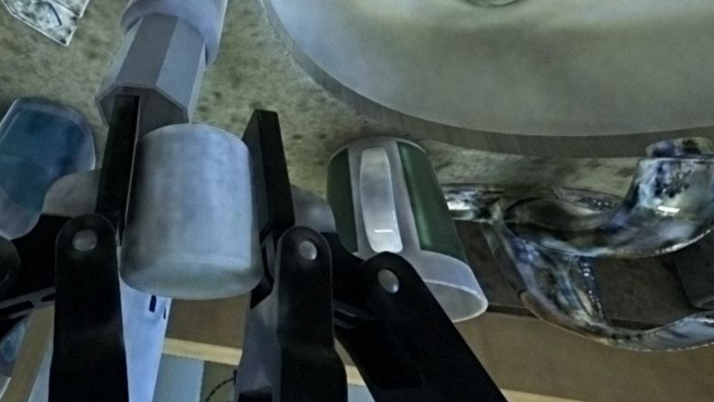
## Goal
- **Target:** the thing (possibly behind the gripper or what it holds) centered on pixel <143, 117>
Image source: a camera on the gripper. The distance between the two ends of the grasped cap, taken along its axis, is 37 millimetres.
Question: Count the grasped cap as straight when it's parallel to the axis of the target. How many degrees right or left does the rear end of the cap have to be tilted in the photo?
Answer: 9° left.

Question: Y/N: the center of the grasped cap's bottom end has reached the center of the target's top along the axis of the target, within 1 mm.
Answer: No

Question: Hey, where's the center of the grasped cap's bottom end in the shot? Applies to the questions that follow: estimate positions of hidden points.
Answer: (192, 156)

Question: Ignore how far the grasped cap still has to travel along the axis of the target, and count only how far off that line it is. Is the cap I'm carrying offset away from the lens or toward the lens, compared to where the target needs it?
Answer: It's offset away from the lens.

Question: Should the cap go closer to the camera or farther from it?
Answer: Closer

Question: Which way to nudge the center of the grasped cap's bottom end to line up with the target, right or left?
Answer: Left

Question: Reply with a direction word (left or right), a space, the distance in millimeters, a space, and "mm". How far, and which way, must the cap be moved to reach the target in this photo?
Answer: left 17.3 mm

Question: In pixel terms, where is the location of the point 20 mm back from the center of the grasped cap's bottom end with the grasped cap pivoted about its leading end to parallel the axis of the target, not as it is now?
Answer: (178, 217)

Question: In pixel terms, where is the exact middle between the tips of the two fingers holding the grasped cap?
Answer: (193, 120)

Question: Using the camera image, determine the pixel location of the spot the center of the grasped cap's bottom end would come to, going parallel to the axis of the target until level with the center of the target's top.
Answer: (196, 136)

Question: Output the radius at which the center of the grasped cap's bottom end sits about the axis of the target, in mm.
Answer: 17.4
